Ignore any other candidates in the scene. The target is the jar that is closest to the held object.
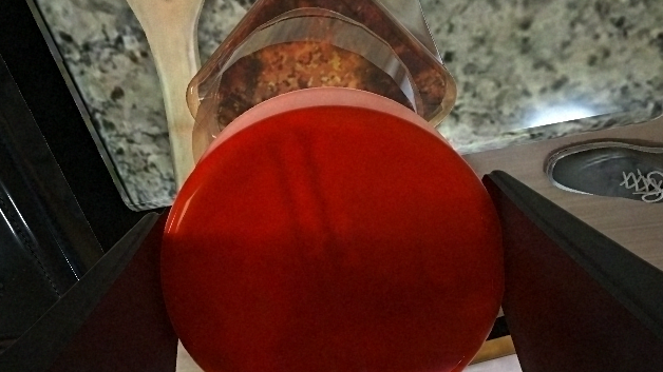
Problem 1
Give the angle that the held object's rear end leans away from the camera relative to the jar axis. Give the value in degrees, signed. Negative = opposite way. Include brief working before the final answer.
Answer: Leading end at x=326, y=234
20 mm back along its center line: x=331, y=278
If it were straight, that would be at x=318, y=302
The difference has a component of 23.2 px closer to the camera
At about 4.68 px/mm, that's 23.2 / 4.68 = 5.0 mm
Its rear end leans asin(5.0 / 20) = 14° that way, so its leading end points farther from the camera
Answer: -14

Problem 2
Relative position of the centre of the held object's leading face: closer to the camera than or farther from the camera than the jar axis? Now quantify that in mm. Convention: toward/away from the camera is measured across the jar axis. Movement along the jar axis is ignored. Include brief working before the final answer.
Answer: Leading end at x=326, y=234, jar at x=305, y=158
Gap along the axis ≈ 18.7 mm
Pushed straight on, it lands at x=332, y=187
Its miss has a component of 23.8 px farther from the camera
Scale that way ≈ 3.94 px/mm
Offset = 23.8 / 3.94 = 6.0 mm
Answer: farther, 6.0 mm

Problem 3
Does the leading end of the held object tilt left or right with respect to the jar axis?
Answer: left
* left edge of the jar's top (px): x=190, y=138
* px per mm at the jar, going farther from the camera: 4.0
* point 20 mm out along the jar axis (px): x=293, y=205
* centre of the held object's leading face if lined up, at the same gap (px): x=294, y=201
